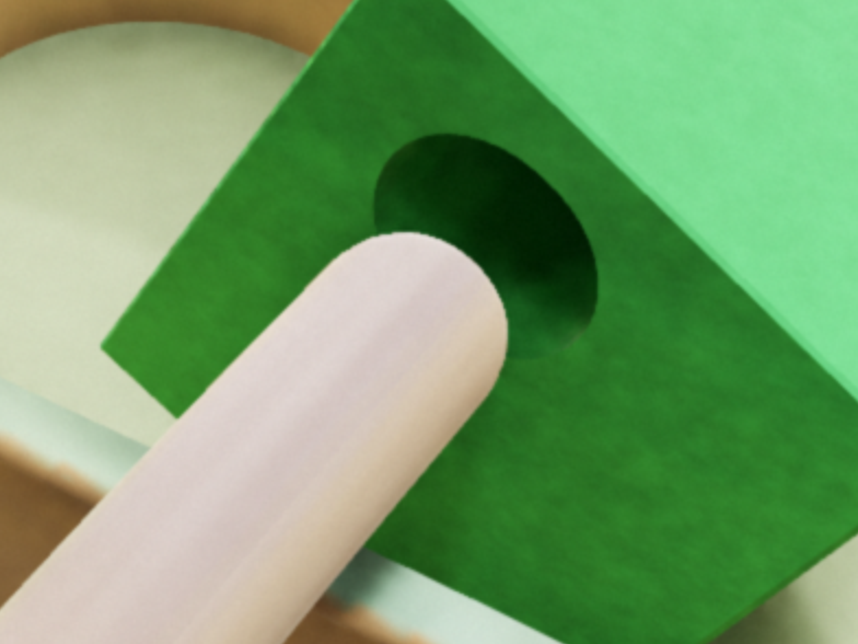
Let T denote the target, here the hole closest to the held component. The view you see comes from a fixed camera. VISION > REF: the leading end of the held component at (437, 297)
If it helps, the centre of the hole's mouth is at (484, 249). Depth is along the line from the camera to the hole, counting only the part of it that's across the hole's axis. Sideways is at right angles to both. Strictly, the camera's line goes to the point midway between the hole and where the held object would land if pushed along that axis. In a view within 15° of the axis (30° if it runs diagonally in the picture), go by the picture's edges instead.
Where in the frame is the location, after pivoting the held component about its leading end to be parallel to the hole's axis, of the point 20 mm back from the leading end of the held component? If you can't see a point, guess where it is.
(295, 445)
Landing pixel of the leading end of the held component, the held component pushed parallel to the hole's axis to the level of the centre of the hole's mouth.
(511, 220)
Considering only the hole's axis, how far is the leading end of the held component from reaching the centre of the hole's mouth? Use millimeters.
12 mm
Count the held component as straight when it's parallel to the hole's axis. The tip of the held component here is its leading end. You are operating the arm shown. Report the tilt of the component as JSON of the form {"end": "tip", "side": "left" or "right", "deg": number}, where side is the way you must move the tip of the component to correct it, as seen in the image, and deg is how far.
{"end": "tip", "side": "right", "deg": 3}
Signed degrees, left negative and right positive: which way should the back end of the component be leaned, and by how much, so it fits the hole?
-3°
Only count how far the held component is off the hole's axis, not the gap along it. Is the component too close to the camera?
Yes.
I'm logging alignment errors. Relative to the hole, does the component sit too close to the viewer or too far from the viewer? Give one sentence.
It sits too close to the viewer.
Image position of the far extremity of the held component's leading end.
(395, 342)
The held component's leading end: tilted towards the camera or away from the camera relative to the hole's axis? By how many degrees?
4° away
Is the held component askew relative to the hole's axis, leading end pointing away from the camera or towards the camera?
Away
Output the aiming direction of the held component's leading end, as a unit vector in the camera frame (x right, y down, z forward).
[0.39, -0.61, 0.69]
